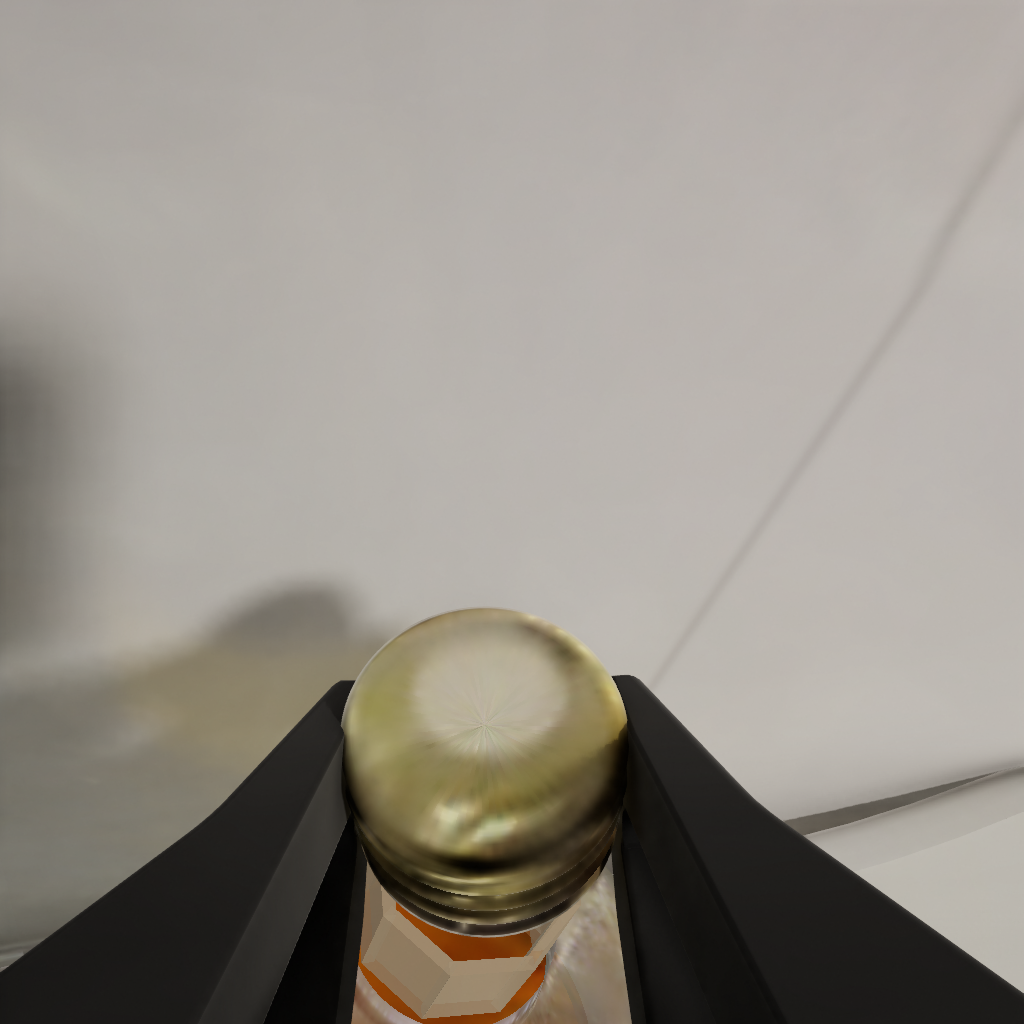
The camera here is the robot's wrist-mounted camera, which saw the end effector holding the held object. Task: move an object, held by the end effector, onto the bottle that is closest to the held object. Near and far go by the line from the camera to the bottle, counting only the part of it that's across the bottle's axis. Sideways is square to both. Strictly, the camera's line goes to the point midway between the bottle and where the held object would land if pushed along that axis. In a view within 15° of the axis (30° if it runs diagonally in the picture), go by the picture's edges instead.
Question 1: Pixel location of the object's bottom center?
(488, 800)
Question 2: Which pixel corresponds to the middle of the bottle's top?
(480, 869)
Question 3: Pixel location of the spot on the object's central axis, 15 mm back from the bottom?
(489, 744)
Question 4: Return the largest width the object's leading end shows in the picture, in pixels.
262 px
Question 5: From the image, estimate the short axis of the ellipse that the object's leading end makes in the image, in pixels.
254 px
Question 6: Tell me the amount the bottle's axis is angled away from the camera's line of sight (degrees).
26 degrees
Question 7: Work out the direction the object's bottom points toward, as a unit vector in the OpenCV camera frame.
[-0.03, 0.59, 0.80]
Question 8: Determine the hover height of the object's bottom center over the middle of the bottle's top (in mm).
4.5 mm
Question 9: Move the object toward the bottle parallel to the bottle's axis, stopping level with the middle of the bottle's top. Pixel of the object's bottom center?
(478, 817)
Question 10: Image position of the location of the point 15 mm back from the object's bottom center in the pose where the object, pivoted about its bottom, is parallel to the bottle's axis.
(524, 732)
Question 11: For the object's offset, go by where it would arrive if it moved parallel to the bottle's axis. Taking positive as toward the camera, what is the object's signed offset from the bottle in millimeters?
-5.1 mm
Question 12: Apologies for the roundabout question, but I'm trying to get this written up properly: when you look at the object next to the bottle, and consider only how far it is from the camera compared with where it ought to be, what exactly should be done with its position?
Move it closer to the camera
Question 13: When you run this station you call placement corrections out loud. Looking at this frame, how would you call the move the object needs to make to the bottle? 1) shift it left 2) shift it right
2
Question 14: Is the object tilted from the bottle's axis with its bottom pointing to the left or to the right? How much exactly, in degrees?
right, 9 degrees
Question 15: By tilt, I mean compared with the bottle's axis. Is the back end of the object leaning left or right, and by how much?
Left, 9°
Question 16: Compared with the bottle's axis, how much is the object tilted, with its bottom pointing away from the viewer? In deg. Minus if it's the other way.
11
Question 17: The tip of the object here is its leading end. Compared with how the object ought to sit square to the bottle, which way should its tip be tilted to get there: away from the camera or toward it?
Toward it
